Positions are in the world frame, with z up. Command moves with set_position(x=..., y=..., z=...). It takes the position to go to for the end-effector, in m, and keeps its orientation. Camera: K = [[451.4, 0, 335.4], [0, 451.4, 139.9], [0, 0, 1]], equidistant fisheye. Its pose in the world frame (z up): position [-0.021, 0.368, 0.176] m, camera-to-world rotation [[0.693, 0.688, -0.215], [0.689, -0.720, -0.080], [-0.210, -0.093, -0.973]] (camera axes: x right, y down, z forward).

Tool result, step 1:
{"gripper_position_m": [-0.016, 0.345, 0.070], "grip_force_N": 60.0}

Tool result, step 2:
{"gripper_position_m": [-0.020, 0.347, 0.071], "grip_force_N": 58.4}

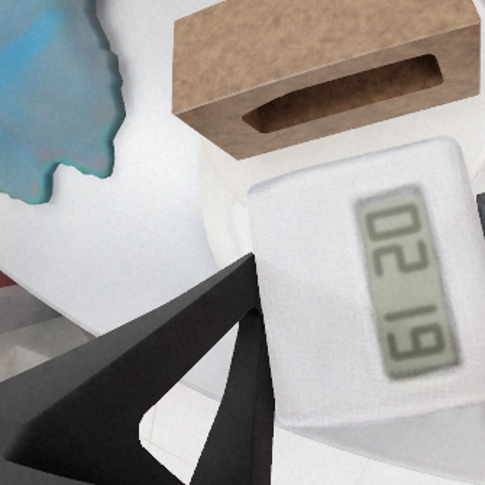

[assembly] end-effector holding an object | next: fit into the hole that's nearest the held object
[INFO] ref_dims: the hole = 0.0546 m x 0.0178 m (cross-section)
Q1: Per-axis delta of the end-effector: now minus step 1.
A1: [-0.004, 0.002, 0.001]
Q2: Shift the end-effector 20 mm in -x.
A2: set_position(x=-0.040, y=0.347, z=0.071)
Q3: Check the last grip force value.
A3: 58.4 N
